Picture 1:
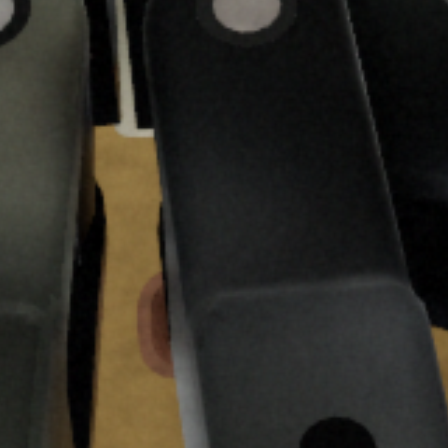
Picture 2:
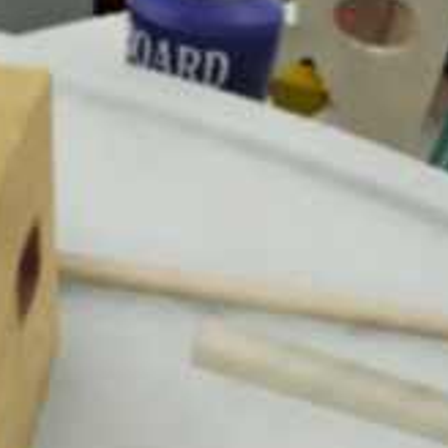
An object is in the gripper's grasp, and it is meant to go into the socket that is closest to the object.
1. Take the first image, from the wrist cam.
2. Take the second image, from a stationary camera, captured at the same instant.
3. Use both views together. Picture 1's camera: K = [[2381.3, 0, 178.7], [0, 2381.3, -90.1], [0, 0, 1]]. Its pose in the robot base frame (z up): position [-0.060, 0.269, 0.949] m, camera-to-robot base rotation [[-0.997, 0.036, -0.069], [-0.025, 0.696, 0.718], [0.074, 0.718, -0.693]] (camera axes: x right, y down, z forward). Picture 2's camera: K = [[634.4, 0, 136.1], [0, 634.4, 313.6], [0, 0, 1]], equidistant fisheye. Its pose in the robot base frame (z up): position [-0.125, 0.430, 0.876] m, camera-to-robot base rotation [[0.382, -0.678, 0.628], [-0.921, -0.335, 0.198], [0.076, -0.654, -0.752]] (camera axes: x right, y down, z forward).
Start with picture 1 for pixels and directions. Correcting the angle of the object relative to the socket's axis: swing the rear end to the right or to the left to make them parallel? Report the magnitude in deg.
11° left

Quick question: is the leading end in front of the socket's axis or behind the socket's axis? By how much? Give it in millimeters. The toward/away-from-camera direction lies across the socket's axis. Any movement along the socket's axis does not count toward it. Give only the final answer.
7.5 mm behind

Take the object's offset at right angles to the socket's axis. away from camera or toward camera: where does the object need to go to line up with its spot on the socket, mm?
toward camera, 7.5 mm

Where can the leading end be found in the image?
(145, 112)

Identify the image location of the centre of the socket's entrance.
(203, 316)

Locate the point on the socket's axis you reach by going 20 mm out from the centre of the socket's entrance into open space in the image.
(154, 195)

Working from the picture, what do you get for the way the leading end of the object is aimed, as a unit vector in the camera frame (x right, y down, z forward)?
[0.03, 0.70, 0.72]

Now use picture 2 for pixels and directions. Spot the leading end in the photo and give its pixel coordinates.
(197, 339)

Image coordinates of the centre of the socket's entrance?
(29, 272)

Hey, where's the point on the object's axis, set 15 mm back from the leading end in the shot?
(305, 374)

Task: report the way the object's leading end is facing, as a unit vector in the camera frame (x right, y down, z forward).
[-0.94, -0.30, 0.16]

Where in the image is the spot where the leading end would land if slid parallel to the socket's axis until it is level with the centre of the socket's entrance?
(31, 314)

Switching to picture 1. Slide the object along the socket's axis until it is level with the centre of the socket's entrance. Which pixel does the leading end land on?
(199, 249)
